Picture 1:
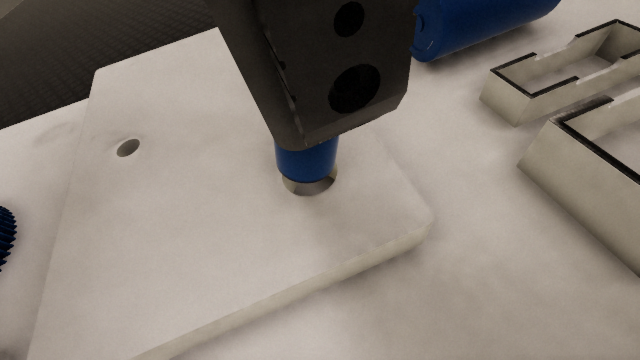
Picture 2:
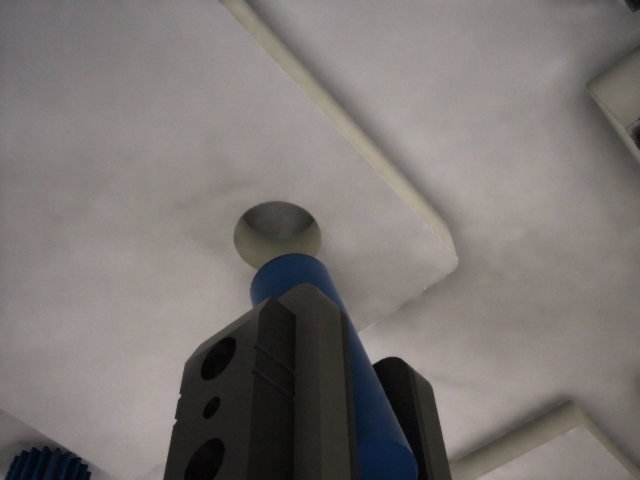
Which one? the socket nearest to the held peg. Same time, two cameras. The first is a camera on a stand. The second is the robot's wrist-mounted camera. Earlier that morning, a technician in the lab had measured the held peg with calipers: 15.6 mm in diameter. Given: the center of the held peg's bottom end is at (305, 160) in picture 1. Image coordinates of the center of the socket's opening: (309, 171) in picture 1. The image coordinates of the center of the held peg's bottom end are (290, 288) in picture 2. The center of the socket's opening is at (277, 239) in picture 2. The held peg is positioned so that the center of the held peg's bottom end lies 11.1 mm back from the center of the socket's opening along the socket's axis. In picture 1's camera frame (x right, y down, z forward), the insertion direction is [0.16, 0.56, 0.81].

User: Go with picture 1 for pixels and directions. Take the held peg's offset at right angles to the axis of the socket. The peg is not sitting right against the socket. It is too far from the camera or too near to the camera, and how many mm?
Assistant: Too near to the camera, by 4.7 mm.
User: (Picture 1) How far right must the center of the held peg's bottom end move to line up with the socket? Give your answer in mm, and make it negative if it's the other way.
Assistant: 0.0
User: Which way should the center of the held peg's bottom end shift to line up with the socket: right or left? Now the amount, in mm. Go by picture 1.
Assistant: 0.0 mm
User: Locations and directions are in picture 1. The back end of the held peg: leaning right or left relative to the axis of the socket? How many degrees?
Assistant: Right, 13 deg
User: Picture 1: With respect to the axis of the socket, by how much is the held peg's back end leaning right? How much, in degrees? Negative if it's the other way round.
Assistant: +13
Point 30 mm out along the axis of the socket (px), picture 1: (282, 91)
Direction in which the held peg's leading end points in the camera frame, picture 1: [-0.06, 0.59, 0.80]
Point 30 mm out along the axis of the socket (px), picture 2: (271, 341)
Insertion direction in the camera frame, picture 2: [-0.02, -0.56, 0.83]
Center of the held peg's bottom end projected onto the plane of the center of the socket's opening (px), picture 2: (291, 254)
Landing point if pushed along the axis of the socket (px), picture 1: (313, 183)
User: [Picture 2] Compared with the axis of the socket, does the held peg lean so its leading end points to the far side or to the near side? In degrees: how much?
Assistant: Far side, 7 deg
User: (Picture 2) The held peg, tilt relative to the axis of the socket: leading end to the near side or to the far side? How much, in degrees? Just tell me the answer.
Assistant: Far side, 7 deg
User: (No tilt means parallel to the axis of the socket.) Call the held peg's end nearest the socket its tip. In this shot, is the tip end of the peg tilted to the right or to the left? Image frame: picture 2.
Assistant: It's tilted to the left.
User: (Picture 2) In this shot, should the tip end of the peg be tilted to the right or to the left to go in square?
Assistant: It should be tilted to the right.
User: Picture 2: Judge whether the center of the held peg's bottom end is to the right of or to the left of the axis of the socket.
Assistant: Right
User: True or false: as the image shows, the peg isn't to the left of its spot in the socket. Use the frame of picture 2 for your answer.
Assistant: True
